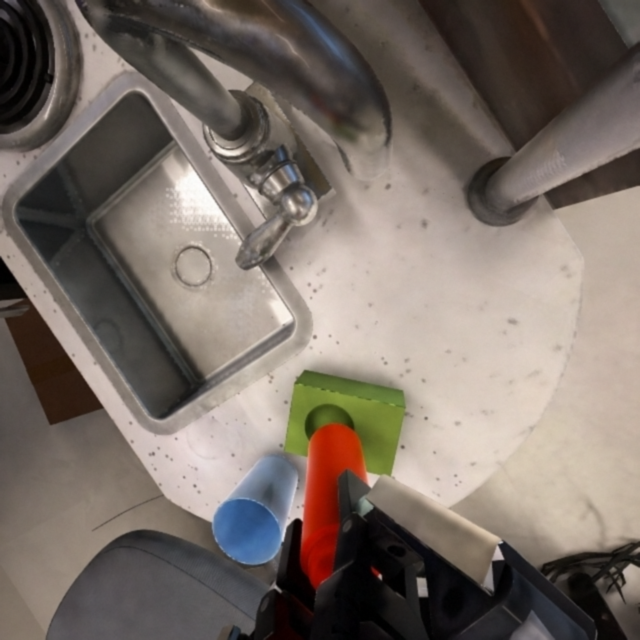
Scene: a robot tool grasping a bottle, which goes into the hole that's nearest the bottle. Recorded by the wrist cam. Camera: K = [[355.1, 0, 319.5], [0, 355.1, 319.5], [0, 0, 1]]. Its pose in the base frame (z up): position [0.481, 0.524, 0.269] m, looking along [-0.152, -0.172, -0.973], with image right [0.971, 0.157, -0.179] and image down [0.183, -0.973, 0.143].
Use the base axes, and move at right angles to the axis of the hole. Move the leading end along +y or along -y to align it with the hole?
+y

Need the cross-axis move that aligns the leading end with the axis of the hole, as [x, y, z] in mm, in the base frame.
[-7.0, 3.9, 0.0]

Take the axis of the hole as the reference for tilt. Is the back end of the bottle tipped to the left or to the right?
right

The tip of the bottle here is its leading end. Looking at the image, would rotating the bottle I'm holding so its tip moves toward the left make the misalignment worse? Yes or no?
Yes

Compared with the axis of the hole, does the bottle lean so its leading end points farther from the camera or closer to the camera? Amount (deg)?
3.8 deg farther

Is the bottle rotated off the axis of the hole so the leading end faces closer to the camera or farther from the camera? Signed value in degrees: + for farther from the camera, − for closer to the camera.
3.8

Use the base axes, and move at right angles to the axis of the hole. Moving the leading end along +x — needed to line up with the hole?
No

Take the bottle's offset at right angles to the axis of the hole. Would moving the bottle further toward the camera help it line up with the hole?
Yes

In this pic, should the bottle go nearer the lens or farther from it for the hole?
Nearer

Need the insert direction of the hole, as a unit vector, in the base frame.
[0.00, 0.00, -1.00]
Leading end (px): x=334, y=447
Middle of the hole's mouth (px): x=329, y=428
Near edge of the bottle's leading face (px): x=342, y=423
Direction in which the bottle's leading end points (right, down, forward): [0.00, -0.13, 0.99]
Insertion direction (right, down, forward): [0.18, -0.14, 0.97]
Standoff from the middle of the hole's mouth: 17 mm
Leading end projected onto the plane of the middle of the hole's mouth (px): x=338, y=435
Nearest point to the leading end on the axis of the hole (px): x=325, y=439
